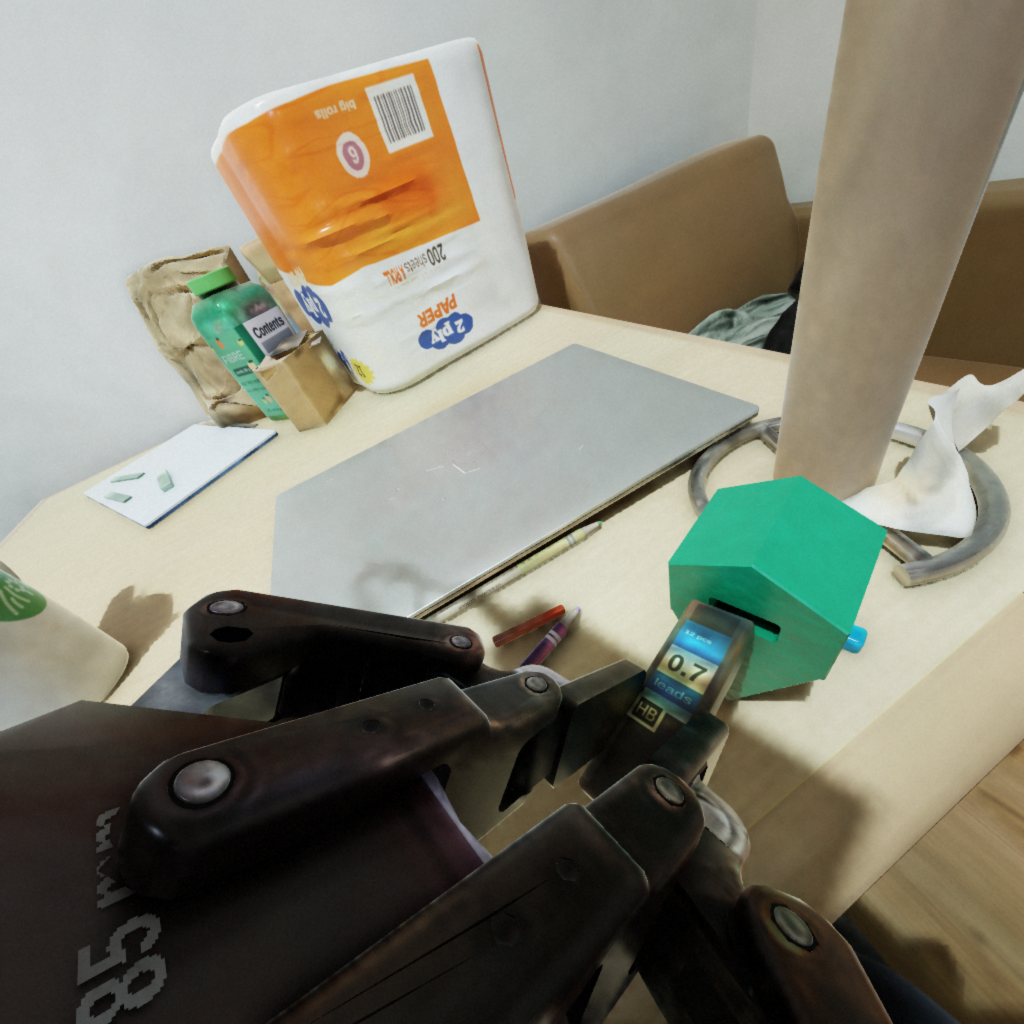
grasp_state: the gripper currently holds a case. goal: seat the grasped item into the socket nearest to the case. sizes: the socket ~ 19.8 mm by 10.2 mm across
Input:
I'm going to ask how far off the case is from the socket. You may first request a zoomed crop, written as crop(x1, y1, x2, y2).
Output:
crop(600, 510, 880, 790)
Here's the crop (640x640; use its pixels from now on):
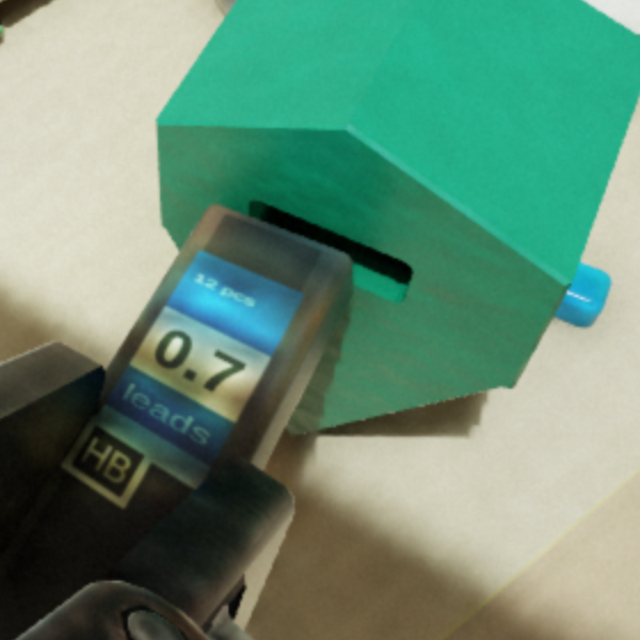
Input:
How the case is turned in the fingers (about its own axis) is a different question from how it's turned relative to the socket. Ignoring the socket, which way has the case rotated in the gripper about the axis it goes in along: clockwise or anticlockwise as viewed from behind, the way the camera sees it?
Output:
anticlockwise
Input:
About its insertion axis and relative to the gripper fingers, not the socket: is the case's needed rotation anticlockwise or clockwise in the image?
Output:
clockwise
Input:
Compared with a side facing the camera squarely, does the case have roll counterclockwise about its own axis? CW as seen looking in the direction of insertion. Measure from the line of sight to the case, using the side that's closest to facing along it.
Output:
yes
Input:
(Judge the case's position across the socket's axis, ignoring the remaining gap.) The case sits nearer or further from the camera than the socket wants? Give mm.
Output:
Further, 2.1 mm.
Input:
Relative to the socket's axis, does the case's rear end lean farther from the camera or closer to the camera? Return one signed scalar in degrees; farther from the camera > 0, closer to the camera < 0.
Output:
0.8
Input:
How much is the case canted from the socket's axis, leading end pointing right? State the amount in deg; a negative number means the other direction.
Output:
0.7
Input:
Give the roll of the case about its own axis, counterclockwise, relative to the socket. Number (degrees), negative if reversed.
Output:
6.7
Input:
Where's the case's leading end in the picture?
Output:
(281, 242)
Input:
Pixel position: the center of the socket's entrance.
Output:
(324, 250)
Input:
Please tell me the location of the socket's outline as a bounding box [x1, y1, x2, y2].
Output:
[246, 196, 415, 306]
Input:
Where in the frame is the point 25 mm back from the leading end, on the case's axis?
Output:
(196, 391)
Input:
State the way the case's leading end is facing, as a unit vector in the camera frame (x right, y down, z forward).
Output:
[0.65, -0.65, 0.40]
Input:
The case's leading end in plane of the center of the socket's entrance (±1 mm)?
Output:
yes
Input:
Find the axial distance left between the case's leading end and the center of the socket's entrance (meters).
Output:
0.0008
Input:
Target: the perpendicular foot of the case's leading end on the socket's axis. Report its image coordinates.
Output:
(321, 254)
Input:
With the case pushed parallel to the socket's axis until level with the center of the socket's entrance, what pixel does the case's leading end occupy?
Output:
(283, 238)
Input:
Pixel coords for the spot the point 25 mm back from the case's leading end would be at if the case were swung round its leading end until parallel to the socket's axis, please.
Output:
(199, 392)
